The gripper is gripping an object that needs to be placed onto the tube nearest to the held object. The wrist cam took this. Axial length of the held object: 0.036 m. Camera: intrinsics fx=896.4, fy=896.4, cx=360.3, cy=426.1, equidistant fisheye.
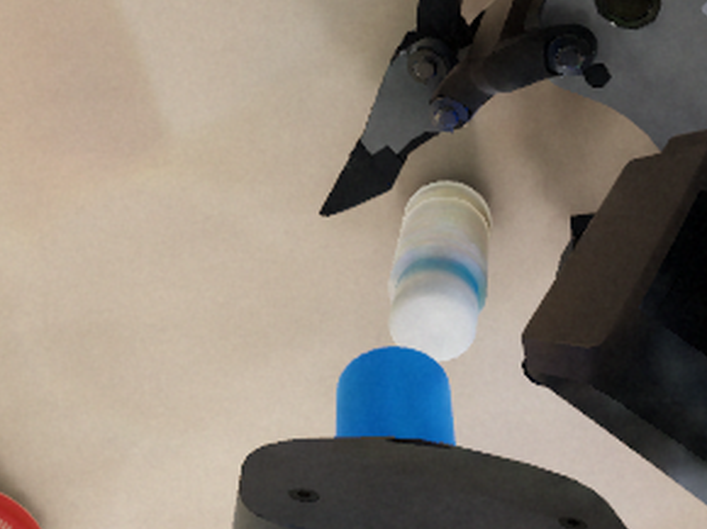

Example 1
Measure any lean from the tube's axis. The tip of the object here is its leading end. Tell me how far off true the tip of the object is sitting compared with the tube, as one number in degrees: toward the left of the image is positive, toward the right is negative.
8°

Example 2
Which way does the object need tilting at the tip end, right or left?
Right

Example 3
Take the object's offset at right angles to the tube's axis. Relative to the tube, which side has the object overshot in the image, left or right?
Left

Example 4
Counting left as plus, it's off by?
6.3 mm

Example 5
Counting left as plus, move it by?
-6.3 mm

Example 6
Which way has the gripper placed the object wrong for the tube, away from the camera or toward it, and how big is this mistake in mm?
Toward the camera, 3.6 mm.

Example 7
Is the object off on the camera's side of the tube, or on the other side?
the camera's side
